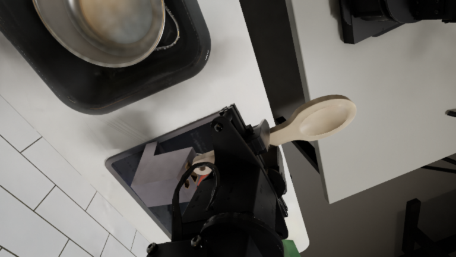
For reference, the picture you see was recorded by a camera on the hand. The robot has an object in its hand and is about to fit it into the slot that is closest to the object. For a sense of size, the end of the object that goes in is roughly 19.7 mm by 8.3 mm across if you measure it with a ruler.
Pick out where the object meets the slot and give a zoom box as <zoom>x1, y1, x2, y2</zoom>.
<zoom>150, 120, 250, 220</zoom>
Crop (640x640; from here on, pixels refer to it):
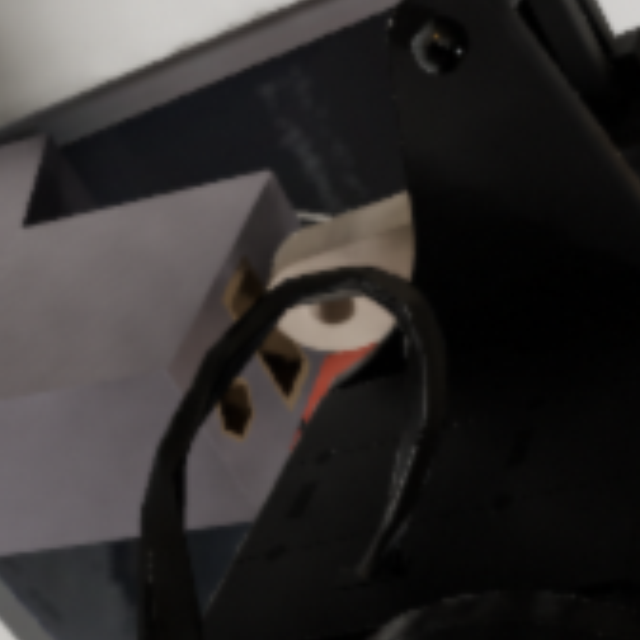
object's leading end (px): [280, 308]
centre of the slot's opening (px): [268, 333]
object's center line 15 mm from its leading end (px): [361, 277]
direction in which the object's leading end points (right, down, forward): [-0.88, 0.38, 0.28]
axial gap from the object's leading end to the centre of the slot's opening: 0.30 cm
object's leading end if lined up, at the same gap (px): [284, 330]
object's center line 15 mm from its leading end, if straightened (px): [364, 292]
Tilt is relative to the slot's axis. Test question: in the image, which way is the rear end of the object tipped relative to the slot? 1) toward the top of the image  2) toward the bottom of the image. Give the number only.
1
